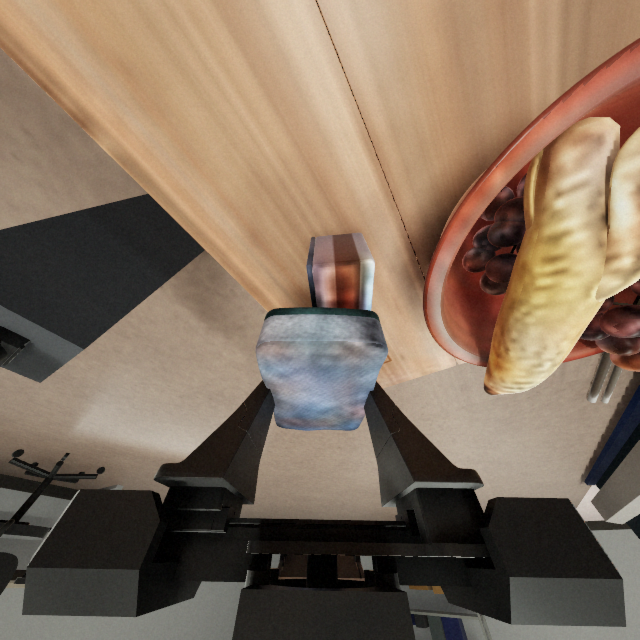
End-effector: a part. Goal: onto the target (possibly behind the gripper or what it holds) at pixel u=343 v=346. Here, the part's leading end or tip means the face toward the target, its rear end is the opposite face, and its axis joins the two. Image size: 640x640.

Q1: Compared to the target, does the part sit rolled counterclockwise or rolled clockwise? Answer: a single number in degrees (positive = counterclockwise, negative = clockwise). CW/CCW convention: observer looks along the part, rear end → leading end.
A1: -7
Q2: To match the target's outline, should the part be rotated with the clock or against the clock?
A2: against
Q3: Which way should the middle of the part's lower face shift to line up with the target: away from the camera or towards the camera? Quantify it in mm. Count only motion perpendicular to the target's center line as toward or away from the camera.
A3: Towards, 2.3 mm
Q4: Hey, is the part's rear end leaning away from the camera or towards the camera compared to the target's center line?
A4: Away
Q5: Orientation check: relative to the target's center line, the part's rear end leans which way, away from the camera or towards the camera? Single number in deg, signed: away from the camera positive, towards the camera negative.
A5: 3
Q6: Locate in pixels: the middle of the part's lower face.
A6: [320, 363]
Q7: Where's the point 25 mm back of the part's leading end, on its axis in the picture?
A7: [319, 396]
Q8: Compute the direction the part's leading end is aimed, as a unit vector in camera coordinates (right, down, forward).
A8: [0.01, -0.67, 0.74]
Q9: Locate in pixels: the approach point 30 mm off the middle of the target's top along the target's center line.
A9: [346, 379]
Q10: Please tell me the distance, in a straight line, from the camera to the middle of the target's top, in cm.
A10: 16.4 cm
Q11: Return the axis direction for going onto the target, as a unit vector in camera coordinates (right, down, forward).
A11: [0.02, -0.63, 0.78]
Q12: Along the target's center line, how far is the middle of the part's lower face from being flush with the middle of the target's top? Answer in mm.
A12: 14.6 mm
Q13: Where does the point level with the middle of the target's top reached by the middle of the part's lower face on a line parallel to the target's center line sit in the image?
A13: [320, 349]
